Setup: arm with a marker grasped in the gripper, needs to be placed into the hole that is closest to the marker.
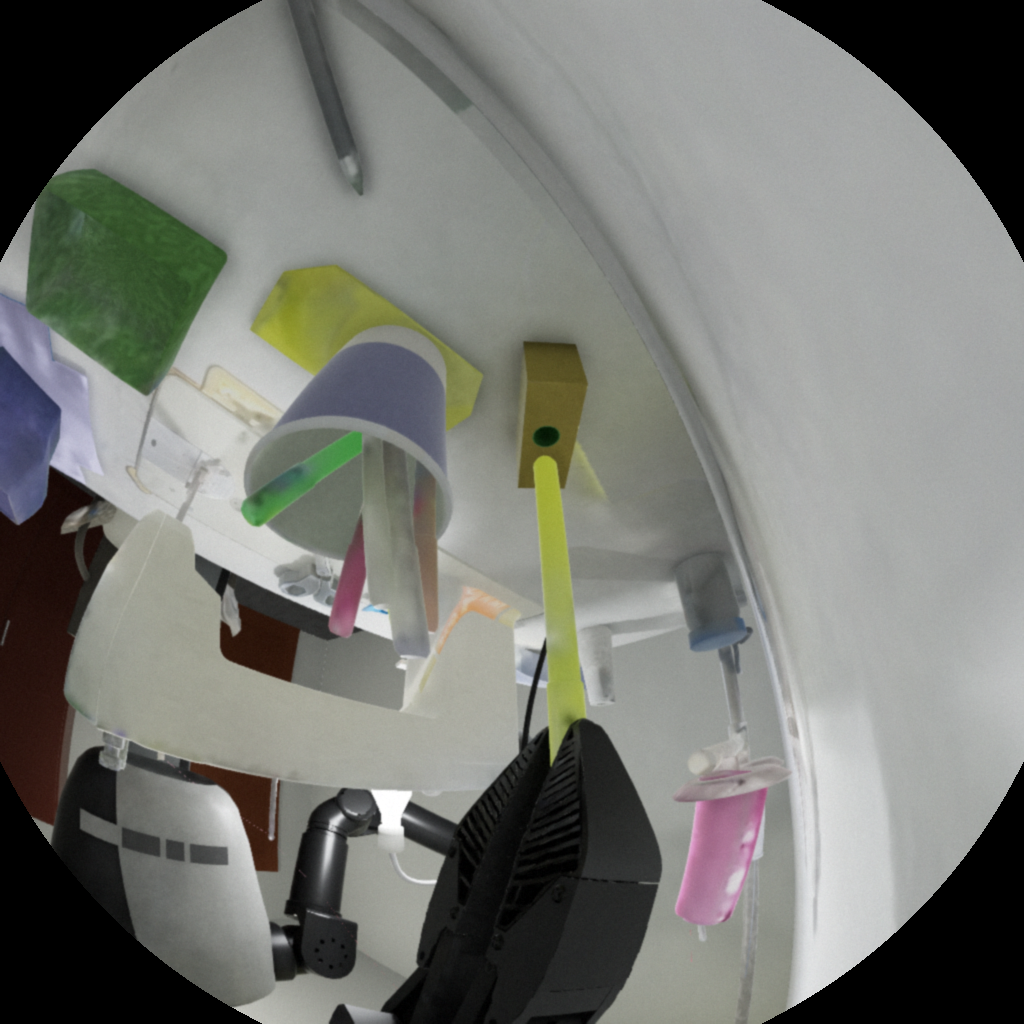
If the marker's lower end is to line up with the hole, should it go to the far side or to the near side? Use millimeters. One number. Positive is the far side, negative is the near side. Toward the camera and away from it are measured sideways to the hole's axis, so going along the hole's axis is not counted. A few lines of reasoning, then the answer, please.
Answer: Leading end at x=544, y=461, hole at x=546, y=436
Gap along the axis ≈ 21.2 mm
Pushed straight in, it lands at x=540, y=431
Its miss has a component of 6.2 px to the near side
Scale that way ≈ 1.44 px/mm
Offset = 6.2 / 1.44 = 4.3 mm
Final answer: 4.3

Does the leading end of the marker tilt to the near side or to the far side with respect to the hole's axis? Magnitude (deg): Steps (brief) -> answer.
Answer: If it were straight, the marker would be seen about 46° from end-on
It's seen about 46° from end-on
Its rear end leans 46 - 46 = 0°
Final answer: 0°

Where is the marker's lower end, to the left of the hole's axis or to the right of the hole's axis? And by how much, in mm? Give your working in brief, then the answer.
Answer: Leading end at x=544, y=461, hole at x=546, y=436
Gap along the axis ≈ 21.2 mm
Pushed straight in, it lands at x=540, y=431
Its miss has a component of 4.7 px left
Scale that way ≈ 1.96 px/mm
Offset = 4.7 / 1.96 = 2.4 mm
Final answer: Left, 2.4 mm

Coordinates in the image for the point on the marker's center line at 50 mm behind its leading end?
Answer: x=553, y=552

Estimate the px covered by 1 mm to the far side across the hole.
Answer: 1.4

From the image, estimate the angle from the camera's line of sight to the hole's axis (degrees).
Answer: 43°

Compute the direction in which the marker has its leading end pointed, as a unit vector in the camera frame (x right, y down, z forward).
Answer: [-0.02, -0.80, 0.60]

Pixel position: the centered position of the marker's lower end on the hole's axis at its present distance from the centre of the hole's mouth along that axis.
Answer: x=550, y=466
